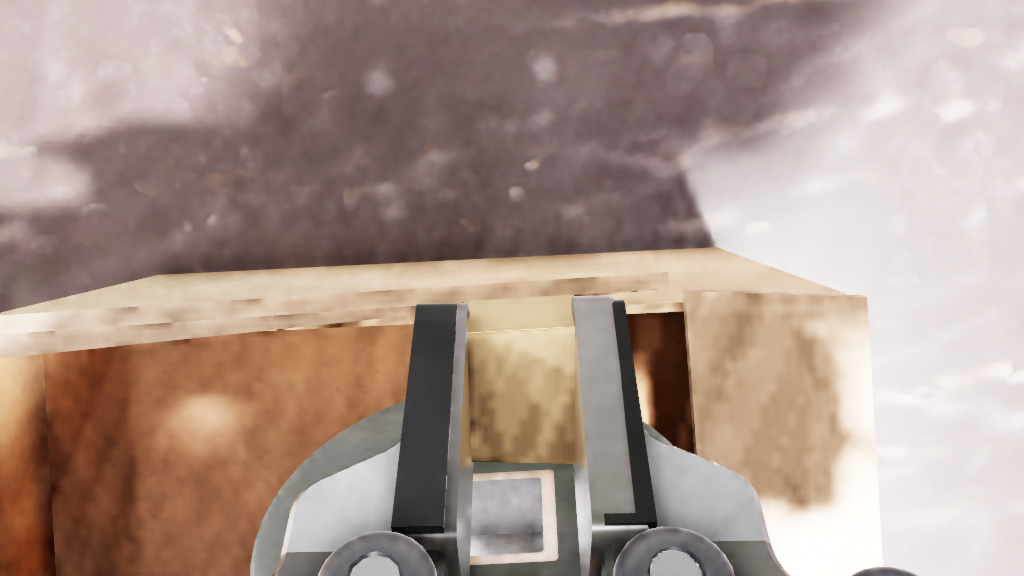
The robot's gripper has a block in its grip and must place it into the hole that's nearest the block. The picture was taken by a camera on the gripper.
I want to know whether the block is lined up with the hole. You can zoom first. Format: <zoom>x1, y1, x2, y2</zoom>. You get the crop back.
<zoom>310, 126, 760, 576</zoom>
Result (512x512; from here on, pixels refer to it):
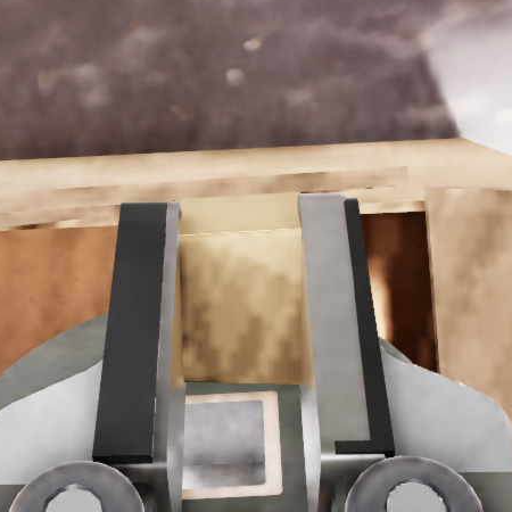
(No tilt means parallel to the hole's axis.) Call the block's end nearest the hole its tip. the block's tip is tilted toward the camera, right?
yes
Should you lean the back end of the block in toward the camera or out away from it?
toward
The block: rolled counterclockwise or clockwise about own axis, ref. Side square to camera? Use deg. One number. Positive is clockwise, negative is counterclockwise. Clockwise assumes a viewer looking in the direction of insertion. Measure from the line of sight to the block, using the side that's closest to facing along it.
0
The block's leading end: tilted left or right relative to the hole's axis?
Left
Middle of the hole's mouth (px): (194, 443)
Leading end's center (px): (242, 357)
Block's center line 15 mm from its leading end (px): (245, 248)
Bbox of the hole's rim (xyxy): [117, 399, 266, 492]
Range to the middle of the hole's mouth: 13.8 cm
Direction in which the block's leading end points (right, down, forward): [-0.01, 0.96, 0.29]
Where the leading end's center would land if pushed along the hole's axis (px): (250, 438)
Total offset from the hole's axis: 7.7 mm
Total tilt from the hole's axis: 14°
